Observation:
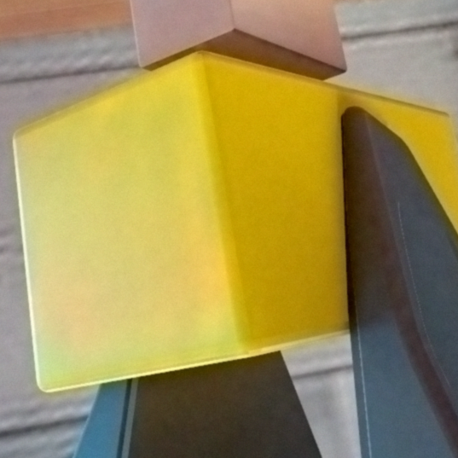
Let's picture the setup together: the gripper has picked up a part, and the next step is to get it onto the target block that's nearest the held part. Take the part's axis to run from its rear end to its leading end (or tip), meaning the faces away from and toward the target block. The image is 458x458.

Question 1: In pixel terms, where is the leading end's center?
(262, 119)
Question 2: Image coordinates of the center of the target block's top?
(254, 71)
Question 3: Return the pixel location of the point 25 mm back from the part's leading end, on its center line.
(298, 312)
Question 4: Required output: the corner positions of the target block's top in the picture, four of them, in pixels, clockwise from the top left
(138, 70), (237, 29), (353, 71), (266, 102)
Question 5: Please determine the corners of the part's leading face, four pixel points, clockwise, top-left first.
(5, 130), (201, 44), (451, 110), (295, 160)
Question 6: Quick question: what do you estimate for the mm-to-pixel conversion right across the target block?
7.3
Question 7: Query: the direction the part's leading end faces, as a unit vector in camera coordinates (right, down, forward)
[-0.18, -0.94, 0.29]
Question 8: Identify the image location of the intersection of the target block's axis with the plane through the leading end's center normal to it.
(263, 121)
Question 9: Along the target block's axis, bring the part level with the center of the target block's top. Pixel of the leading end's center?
(252, 67)
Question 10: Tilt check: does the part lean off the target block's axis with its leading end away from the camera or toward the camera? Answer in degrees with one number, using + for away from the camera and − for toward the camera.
-1
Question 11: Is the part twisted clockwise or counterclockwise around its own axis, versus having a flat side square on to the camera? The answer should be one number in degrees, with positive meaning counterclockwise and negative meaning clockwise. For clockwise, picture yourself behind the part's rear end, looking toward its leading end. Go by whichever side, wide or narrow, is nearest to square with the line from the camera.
33
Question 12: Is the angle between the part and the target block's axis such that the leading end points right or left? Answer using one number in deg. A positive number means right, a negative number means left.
0
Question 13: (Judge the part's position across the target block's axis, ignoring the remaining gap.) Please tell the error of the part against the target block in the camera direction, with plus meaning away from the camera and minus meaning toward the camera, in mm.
-1.5 mm
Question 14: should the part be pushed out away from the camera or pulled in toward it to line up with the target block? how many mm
pushed out away from the camera, 1.5 mm
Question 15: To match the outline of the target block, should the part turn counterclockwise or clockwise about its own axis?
clockwise
